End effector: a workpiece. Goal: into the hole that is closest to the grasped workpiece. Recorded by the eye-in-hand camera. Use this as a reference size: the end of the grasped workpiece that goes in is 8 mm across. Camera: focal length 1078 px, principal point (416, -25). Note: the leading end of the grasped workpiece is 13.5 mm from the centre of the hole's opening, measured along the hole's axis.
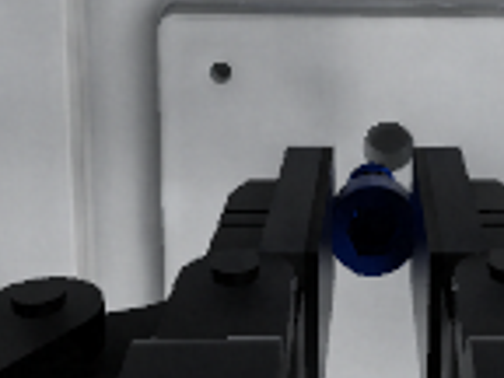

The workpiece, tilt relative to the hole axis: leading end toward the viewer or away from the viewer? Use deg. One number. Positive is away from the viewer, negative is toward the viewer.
10
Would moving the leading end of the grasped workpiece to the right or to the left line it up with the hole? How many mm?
right, 2.8 mm
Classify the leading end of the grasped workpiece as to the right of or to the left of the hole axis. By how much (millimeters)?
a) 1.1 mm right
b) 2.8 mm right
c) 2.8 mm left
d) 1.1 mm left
c
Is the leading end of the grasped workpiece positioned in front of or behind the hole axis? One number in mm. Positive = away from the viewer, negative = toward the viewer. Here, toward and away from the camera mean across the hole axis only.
1.8
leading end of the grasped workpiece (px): (371, 186)
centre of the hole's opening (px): (388, 147)
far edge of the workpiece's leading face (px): (370, 212)
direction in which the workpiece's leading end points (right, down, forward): [-0.05, -0.02, 1.00]
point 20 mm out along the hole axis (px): (388, 191)
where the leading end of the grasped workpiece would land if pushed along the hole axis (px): (372, 157)
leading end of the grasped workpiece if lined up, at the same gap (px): (388, 176)
